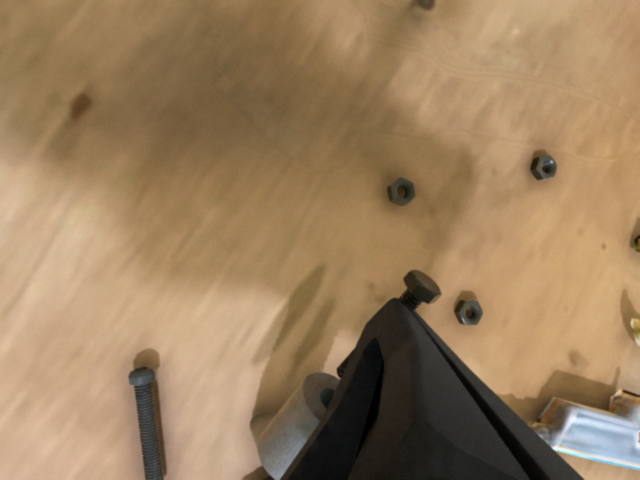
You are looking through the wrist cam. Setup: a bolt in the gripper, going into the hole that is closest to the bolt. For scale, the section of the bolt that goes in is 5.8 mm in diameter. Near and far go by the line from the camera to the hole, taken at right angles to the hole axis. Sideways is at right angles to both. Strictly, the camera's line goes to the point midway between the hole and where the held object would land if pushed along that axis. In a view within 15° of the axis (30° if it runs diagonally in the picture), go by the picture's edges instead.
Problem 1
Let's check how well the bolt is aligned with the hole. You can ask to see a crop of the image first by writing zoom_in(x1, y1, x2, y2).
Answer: zoom_in(260, 350, 360, 450)
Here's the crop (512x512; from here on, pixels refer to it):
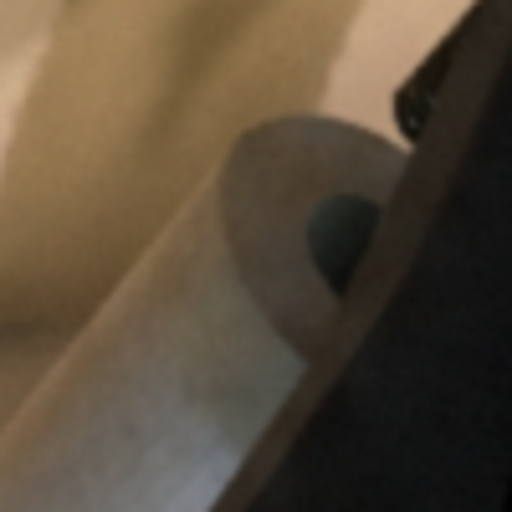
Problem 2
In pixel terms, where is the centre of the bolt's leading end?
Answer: (427, 128)
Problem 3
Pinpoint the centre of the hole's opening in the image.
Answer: (372, 259)
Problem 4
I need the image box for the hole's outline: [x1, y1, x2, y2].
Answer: [306, 194, 436, 326]
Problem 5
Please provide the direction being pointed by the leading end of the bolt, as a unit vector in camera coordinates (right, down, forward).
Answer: [-0.55, 0.75, 0.38]
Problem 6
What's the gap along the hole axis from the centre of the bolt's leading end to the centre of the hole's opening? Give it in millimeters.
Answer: 5.0 mm
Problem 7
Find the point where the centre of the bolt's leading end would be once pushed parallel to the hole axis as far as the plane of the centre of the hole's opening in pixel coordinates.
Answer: (383, 179)
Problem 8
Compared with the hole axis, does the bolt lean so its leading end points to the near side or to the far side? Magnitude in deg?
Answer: Near side, 3°
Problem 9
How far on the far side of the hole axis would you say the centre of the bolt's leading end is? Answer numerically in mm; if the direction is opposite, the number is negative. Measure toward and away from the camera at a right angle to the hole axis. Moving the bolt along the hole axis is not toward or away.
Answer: 6.3
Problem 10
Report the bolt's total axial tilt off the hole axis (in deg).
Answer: 3°
